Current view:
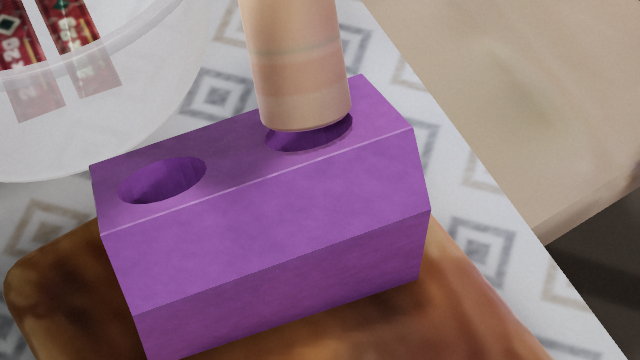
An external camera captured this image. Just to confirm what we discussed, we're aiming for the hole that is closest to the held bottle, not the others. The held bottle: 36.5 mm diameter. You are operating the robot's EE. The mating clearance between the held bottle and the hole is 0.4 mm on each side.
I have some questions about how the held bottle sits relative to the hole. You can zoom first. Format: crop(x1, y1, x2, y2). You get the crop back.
crop(140, 0, 420, 280)
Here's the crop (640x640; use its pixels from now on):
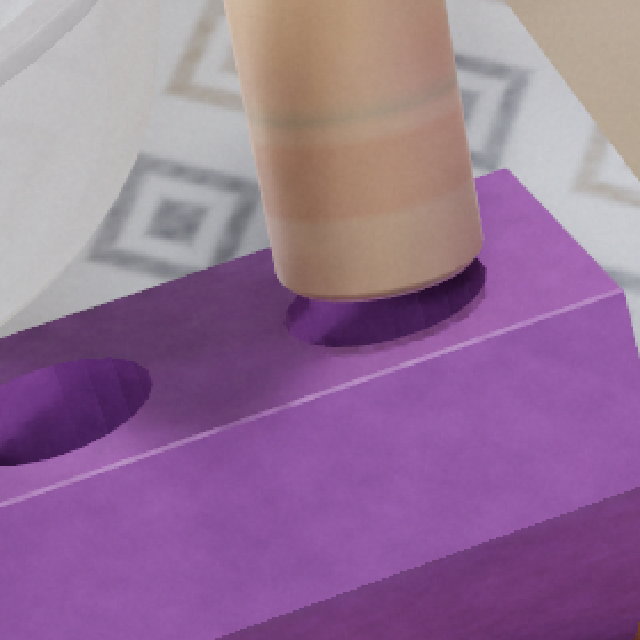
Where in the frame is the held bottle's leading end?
[382, 271]
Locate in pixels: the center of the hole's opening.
[384, 295]
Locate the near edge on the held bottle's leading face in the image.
[391, 300]
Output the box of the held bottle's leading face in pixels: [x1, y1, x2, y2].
[285, 239, 479, 305]
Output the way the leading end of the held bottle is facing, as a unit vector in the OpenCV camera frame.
[0.16, 0.92, 0.35]
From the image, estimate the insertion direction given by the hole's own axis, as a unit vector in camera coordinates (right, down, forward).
[0.24, 0.86, 0.46]
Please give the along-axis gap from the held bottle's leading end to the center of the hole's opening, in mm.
8.4 mm
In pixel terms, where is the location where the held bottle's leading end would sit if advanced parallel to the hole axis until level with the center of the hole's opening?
[394, 312]
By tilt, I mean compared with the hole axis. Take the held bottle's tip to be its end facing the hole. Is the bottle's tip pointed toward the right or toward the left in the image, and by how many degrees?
Toward the left, 5.2°
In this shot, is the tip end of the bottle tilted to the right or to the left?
It's tilted to the left.
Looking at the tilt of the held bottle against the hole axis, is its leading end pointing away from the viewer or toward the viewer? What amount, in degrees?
toward, 6.7°
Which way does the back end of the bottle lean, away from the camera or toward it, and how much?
Away from the camera, 6.7 degrees.
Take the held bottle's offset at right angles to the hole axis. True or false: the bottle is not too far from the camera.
True
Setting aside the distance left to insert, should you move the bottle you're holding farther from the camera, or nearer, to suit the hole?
Farther
